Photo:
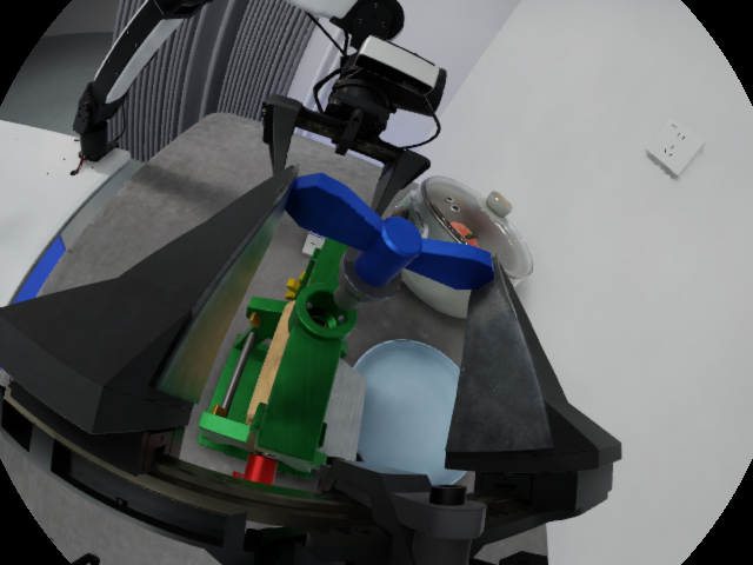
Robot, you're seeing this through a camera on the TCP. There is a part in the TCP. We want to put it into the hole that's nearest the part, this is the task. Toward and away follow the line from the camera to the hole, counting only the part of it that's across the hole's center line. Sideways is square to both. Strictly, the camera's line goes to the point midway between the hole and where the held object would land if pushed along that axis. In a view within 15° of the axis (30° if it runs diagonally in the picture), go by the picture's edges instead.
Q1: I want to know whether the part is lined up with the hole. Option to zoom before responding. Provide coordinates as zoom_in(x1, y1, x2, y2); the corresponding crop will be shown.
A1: zoom_in(280, 240, 420, 380)
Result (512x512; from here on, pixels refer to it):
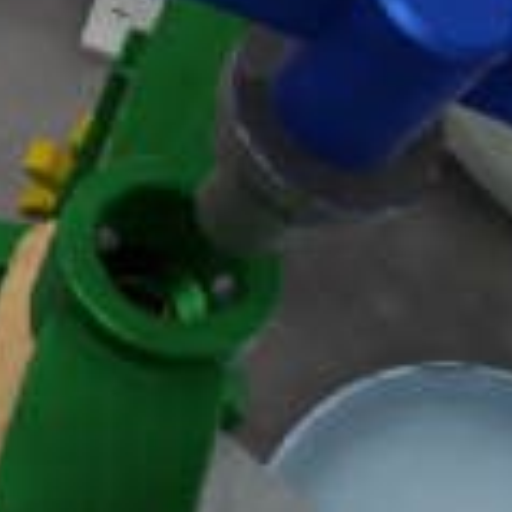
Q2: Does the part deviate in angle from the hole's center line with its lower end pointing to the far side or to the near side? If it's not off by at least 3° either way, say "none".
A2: Far side
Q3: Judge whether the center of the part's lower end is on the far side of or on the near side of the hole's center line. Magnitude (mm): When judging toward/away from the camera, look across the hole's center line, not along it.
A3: 3.5 mm to the far side
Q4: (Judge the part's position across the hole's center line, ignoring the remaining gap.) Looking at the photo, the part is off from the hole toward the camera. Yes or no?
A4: No
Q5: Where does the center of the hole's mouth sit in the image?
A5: (174, 249)
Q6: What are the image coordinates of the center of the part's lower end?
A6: (238, 217)
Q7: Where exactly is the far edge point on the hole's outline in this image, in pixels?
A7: (207, 198)
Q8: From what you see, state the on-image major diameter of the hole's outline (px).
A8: 158
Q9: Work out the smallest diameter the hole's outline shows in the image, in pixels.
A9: 124
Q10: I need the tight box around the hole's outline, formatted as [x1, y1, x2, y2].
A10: [97, 184, 248, 319]
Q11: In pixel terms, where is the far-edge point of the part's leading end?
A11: (260, 182)
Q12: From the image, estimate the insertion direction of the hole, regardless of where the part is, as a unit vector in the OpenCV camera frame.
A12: [-0.44, 0.59, 0.67]
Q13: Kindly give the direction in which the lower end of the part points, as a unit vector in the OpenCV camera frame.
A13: [-0.43, 0.43, 0.79]
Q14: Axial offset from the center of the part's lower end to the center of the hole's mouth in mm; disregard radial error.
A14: 7.7 mm
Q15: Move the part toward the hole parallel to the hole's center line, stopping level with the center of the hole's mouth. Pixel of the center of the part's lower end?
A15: (216, 250)
